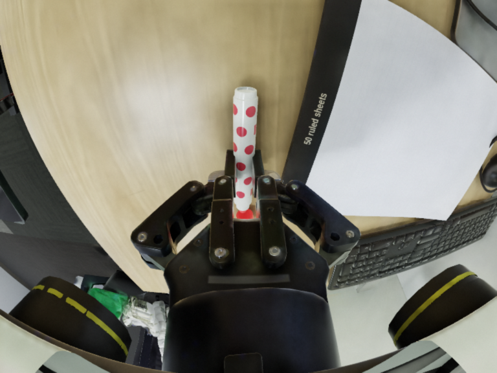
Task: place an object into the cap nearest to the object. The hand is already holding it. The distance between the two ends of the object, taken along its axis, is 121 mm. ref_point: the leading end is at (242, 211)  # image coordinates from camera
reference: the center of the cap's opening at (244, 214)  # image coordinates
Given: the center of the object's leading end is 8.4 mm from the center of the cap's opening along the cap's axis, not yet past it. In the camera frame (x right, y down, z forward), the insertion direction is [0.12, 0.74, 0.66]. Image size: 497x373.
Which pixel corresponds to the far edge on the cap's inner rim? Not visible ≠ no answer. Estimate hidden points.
(243, 209)

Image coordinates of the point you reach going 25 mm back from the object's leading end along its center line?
(243, 193)

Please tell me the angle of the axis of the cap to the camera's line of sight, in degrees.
42 deg

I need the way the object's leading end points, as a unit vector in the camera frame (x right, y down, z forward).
[-0.03, 0.75, 0.67]

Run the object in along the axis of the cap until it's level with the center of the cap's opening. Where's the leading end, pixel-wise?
(243, 216)

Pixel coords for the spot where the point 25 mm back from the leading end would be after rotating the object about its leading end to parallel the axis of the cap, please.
(238, 193)

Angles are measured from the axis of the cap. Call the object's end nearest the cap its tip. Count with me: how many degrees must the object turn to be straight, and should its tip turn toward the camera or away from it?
2 degrees, toward the camera.

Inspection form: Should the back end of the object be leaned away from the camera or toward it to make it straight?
The back end should be leaned 2° away from the camera.

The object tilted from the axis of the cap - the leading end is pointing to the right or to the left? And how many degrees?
Left, 9 deg

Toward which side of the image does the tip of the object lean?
Left

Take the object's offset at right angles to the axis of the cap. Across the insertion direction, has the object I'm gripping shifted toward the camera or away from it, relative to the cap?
It has shifted toward the camera.

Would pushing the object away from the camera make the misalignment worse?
No
